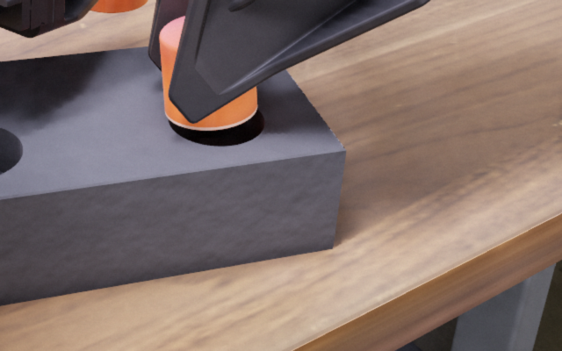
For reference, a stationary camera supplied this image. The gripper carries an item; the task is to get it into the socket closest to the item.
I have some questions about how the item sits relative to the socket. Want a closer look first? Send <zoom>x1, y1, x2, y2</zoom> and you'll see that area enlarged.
<zoom>130, 50, 300, 220</zoom>
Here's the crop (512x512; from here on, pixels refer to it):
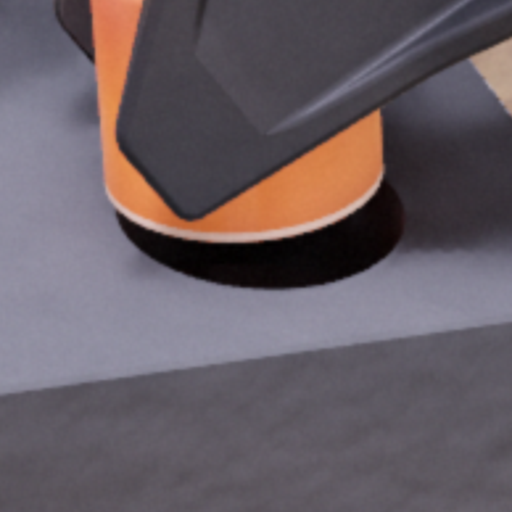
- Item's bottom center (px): (244, 175)
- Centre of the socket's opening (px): (260, 209)
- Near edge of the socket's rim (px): (255, 289)
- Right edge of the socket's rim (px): (405, 219)
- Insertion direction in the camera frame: [-0.08, 0.82, 0.56]
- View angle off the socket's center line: 58 degrees
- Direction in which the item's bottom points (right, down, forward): [0.03, 0.85, 0.52]
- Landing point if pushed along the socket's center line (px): (243, 192)
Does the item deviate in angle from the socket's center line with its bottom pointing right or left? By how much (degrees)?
Right, 6 degrees
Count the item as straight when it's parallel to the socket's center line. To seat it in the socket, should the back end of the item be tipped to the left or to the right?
right
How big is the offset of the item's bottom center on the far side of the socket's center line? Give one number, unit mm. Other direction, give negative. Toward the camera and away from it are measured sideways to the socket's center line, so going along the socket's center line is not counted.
3.1
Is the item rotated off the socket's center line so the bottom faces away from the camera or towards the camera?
Towards
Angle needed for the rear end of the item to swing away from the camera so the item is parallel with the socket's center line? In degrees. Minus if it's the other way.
-3
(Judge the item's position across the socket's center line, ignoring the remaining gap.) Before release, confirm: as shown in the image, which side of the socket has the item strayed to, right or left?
Left
